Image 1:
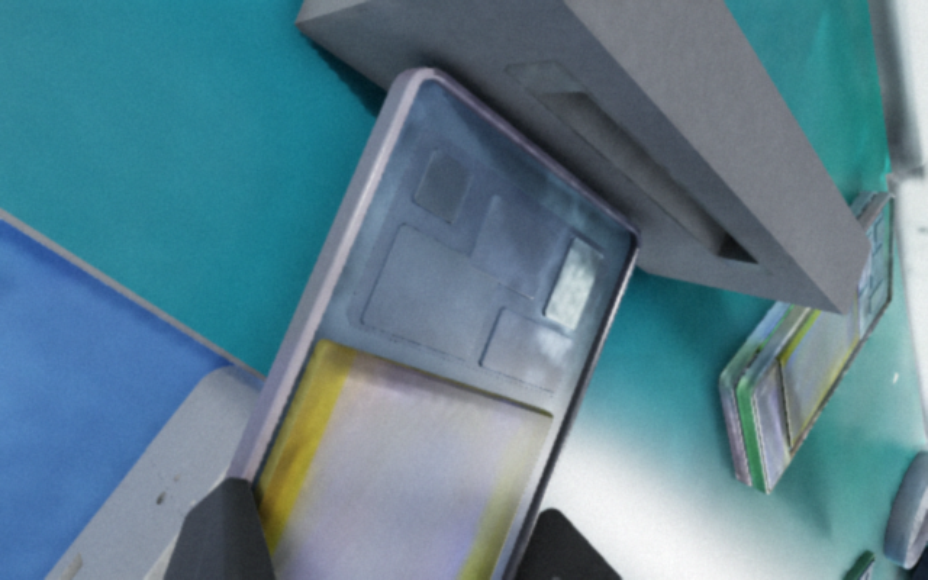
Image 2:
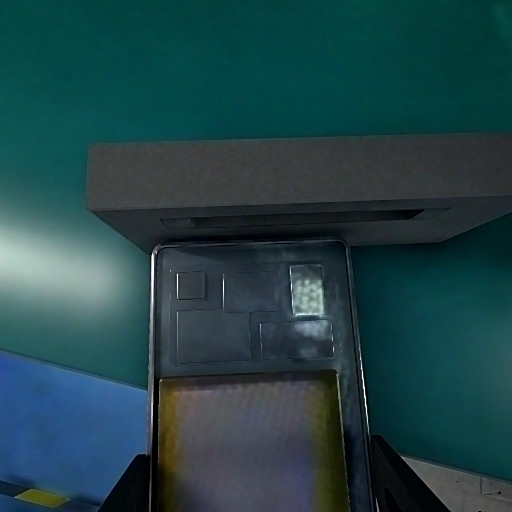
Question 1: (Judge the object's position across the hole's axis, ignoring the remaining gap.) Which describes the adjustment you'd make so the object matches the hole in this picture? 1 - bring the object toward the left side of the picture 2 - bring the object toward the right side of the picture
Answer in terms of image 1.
2
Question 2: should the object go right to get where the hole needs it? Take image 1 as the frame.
yes
